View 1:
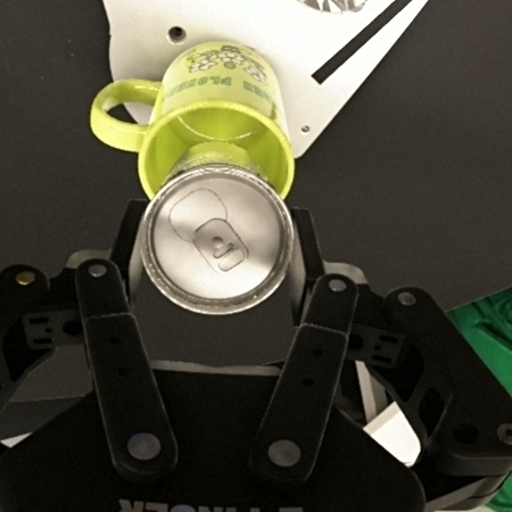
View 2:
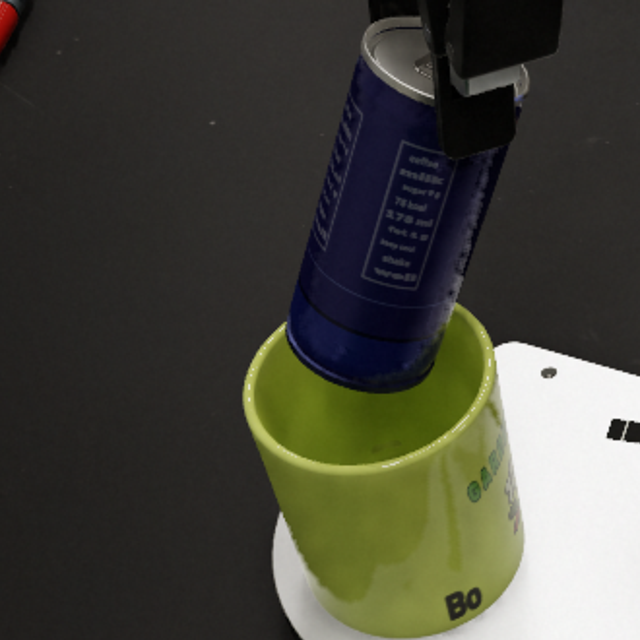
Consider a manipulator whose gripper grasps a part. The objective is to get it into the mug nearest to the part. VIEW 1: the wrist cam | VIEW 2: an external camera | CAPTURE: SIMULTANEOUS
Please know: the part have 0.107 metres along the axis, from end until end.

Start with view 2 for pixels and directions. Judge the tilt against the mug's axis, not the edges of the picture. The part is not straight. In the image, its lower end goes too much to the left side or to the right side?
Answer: left
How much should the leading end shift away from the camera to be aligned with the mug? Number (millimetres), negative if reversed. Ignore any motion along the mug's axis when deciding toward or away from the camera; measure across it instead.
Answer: 0.5
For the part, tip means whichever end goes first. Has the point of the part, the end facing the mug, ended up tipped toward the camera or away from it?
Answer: Toward the camera
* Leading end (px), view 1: (216, 187)
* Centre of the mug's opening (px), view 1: (215, 172)
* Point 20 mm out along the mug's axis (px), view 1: (214, 193)
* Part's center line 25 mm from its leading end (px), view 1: (216, 196)
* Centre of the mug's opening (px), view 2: (367, 374)
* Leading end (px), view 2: (359, 344)
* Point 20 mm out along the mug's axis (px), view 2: (356, 331)
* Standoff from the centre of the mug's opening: 14.4 mm
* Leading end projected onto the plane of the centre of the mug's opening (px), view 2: (367, 375)
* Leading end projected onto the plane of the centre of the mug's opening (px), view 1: (216, 172)
